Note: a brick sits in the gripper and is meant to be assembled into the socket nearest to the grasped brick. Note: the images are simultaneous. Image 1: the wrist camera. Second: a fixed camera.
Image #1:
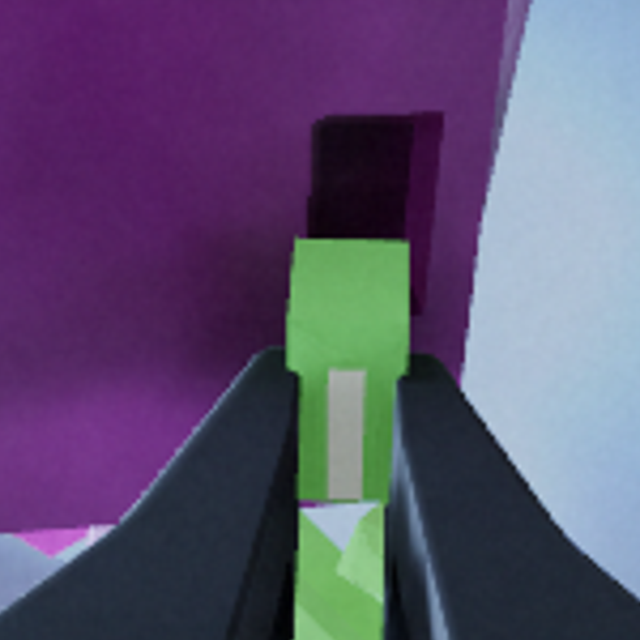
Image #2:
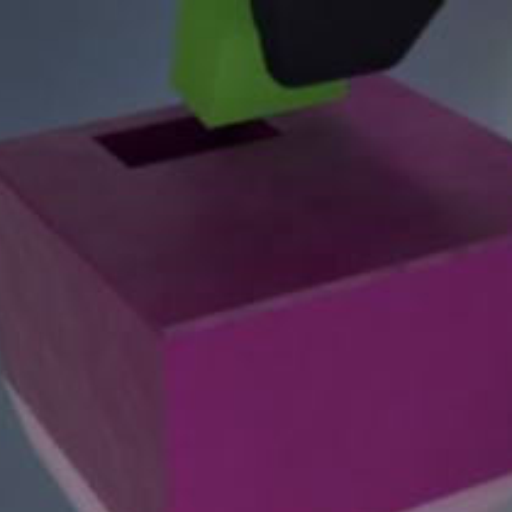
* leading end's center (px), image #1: (349, 331)
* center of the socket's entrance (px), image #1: (371, 220)
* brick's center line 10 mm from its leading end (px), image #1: (346, 419)
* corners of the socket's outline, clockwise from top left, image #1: (314, 117), (444, 111), (423, 314), (302, 324)
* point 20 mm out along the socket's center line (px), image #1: (443, 386)
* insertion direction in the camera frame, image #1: [-0.26, -0.48, 0.84]
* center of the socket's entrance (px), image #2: (188, 135)
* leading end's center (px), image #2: (257, 91)
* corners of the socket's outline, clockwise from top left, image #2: (90, 137), (240, 105), (285, 134), (129, 169)
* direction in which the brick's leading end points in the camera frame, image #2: [-0.11, 0.66, 0.74]
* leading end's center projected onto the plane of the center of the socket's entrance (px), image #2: (256, 129)
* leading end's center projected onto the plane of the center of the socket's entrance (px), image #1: (338, 300)
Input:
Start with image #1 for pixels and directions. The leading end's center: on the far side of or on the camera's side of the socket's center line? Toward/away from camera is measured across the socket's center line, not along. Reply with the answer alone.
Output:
far side
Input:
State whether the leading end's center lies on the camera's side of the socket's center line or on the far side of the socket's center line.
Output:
far side
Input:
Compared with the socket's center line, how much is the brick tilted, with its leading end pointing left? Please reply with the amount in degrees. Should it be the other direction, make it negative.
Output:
-13.4
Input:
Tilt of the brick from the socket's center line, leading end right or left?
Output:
right
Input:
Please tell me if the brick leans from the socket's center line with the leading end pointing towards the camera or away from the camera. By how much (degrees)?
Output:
4.2° away
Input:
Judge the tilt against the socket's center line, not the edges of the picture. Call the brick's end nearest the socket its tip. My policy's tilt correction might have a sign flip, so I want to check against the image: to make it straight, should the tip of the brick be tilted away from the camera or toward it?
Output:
The tip should be tilted toward the camera.
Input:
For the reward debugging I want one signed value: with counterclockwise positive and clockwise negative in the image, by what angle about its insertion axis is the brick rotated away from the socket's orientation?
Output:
2.6°
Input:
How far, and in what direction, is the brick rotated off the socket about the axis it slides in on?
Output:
2.6 degrees counterclockwise
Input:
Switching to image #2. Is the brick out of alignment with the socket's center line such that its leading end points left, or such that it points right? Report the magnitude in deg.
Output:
7.5° left
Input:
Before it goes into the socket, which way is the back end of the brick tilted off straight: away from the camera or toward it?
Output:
The back end is tilted 11.8° toward the camera.
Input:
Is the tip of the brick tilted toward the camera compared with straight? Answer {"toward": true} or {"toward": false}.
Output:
{"toward": false}
